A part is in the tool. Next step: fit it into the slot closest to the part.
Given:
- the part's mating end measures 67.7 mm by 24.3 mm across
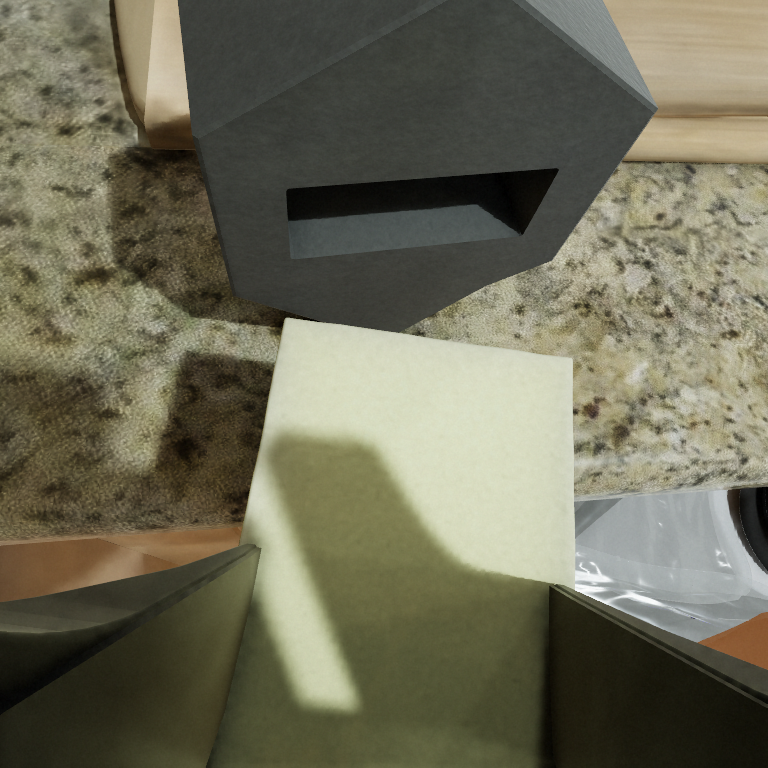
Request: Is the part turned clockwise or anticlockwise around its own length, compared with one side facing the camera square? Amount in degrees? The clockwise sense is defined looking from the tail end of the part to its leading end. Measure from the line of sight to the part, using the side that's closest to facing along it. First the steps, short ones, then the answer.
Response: Across its leading end, its midline runs from (288, 337) to (555, 375)
Square to the camera, that would run from (290, 343) to (559, 370)
So it's rolled about 6° clockwise
So: clockwise, 6°
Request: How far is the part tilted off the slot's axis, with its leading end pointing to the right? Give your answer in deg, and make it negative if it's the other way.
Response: 18
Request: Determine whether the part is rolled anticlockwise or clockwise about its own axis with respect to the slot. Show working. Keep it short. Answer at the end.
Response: Across its leading end, its midline runs from (288, 337) to (555, 375)
Matched to the slot, that would run from (288, 334) to (552, 378)
So it's rolled about 3° anticlockwise
So: anticlockwise
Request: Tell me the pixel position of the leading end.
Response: (423, 356)
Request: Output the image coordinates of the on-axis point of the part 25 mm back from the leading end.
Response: (412, 454)
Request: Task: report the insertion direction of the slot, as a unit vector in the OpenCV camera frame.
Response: [-0.20, -0.92, 0.35]
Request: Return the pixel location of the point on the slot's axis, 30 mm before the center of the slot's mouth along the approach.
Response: (446, 309)
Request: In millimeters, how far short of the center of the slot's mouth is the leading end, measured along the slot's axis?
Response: 41.4 mm
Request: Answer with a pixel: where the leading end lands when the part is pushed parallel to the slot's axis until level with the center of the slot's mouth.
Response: (388, 222)
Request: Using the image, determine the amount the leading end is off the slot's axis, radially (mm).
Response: 8.8 mm
